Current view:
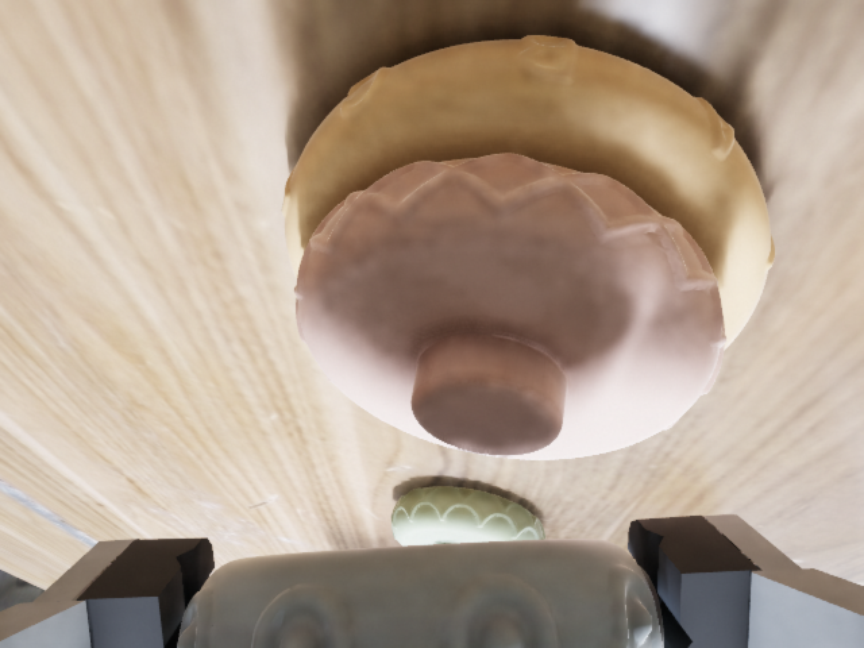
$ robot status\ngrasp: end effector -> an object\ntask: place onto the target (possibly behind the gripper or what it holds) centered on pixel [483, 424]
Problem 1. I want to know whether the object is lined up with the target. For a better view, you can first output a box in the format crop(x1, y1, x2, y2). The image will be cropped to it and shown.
crop(210, 118, 740, 648)
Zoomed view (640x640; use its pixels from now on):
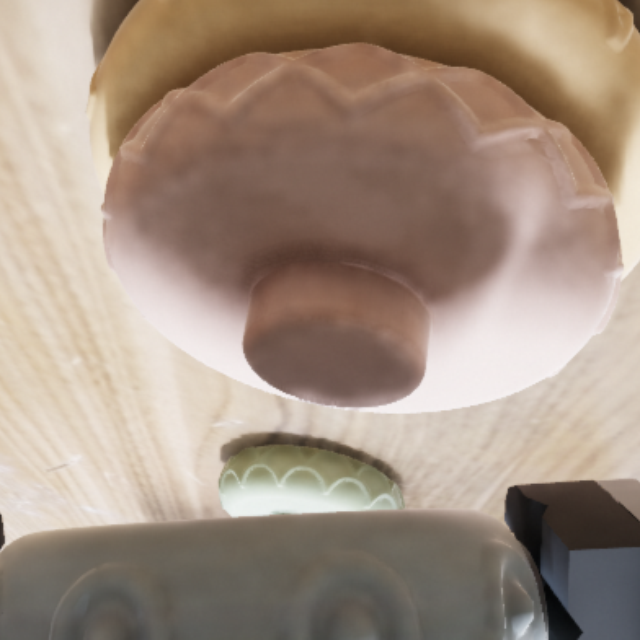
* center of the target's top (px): (330, 369)
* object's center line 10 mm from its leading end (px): (258, 617)
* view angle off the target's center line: 62°
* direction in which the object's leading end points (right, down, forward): [-0.05, -0.92, 0.38]
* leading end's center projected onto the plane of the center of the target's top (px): (288, 352)
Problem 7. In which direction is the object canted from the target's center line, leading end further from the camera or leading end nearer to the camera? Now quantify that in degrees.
15° nearer
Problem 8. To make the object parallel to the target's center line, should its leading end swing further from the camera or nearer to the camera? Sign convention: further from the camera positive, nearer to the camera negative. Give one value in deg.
15
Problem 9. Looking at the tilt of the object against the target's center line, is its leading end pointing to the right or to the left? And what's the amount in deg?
14° left
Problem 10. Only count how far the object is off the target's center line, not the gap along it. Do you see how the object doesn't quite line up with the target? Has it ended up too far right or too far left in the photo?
It's ended up too far left.
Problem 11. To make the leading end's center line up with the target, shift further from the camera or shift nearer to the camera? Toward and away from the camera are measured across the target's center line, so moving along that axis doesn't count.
further
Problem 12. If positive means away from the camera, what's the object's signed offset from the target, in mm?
-2.7 mm
